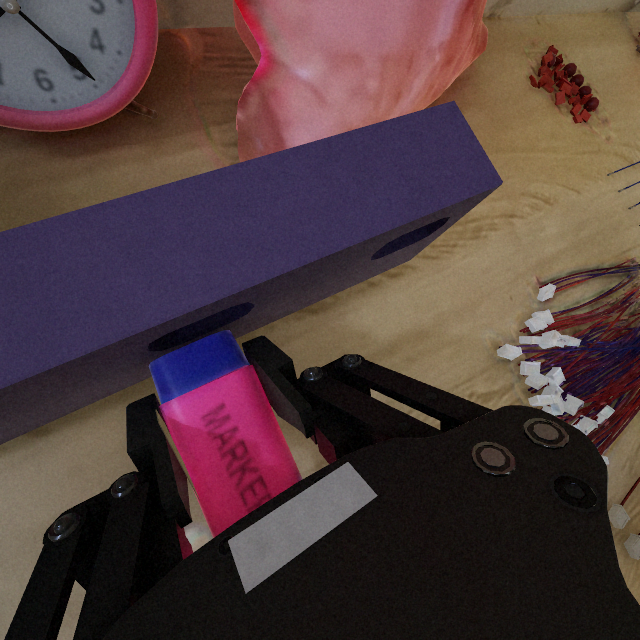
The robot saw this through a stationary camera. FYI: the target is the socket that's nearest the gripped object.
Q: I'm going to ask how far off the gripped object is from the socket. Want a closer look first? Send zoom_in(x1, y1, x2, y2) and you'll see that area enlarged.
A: zoom_in(20, 260, 370, 610)
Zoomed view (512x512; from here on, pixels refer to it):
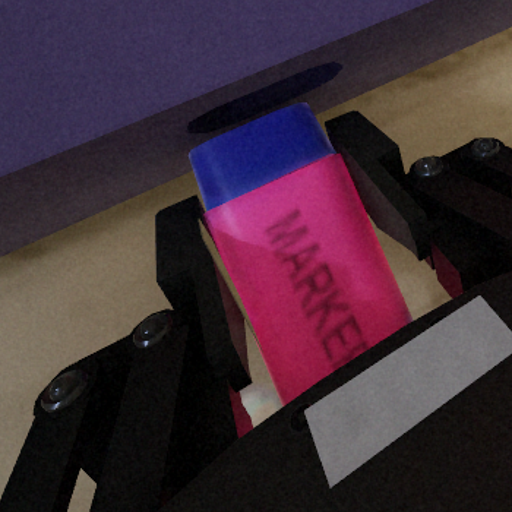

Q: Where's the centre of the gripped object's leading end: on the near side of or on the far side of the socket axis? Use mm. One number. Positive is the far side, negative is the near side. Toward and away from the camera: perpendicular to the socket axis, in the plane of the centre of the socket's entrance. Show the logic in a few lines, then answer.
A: Leading end at (250, 128), socket at (268, 98)
Gap along the axis ≈ 2.8 mm
Pushed straight in, it lands at (244, 115)
Its miss has a component of 7.0 px to the far side
Scale that way ≈ 1.19 px/mm
Offset = 7.0 / 1.19 = 5.9 mm
Final answer: 5.9

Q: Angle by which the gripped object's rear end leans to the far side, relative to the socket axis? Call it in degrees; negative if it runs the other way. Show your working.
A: If it were straight, the gripped object would be seen about 79° from end-on
It's seen about 80° from end-on
Its rear end leans 80 - 79 = 1° to the far side, so its leading end points to the near side
Final answer: 1
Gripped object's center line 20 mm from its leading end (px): (294, 225)
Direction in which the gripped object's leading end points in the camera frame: [-0.45, -0.89, 0.10]
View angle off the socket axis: 77°
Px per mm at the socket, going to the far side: 1.3
